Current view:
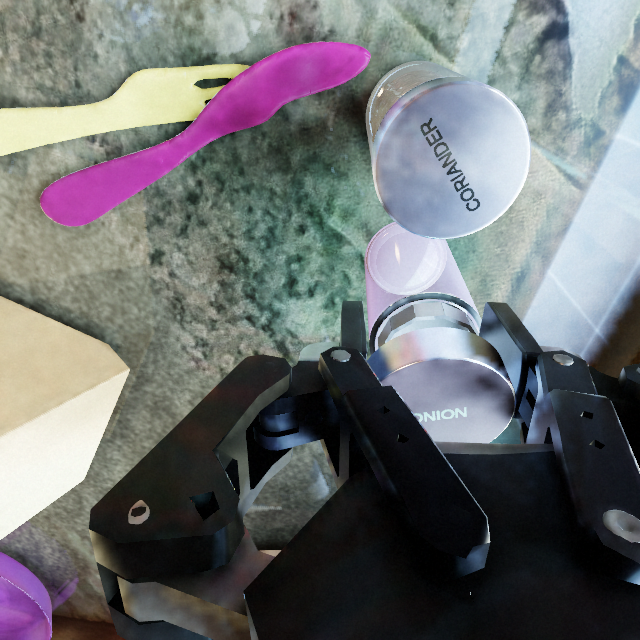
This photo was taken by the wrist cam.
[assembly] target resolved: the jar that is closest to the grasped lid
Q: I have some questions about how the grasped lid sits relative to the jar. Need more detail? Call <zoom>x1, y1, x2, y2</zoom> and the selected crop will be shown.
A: <zoom>300, 240, 550, 490</zoom>
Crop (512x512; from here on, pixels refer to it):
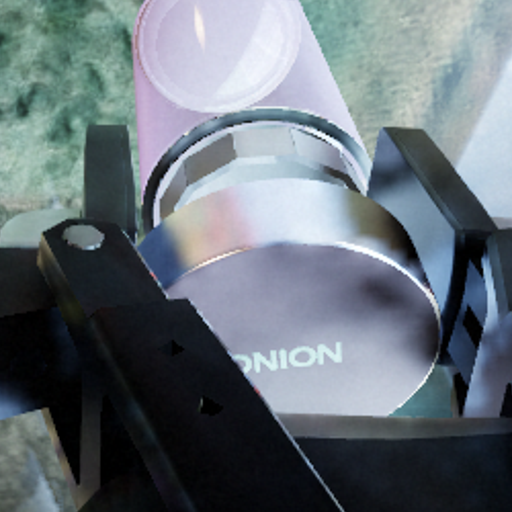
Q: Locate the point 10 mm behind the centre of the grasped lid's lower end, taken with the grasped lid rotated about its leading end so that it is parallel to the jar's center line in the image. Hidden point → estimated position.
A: [277, 337]
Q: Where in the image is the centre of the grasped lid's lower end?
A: [267, 292]
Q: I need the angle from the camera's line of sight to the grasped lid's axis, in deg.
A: 46°
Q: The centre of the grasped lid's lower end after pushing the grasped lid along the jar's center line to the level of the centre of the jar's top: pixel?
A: [246, 198]
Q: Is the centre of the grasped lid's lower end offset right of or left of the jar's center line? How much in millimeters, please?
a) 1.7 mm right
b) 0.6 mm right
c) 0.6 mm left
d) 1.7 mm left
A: d
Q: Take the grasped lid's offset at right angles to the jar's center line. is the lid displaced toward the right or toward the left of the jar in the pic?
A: toward the left
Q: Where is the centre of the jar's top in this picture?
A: [267, 245]
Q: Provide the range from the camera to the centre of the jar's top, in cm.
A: 17.7 cm
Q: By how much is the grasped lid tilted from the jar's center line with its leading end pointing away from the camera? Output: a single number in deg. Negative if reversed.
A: -6
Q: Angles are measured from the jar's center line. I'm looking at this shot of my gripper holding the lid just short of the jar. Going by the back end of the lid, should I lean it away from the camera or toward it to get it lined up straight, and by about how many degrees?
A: Toward the camera, 6°
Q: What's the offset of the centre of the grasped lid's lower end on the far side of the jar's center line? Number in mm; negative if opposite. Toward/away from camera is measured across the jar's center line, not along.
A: -10.6
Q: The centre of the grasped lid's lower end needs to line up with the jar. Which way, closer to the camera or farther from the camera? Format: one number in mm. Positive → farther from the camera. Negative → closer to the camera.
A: +10.6
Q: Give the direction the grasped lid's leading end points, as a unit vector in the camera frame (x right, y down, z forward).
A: [0.02, -0.61, 0.79]
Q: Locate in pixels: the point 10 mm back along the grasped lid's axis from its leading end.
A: [278, 343]
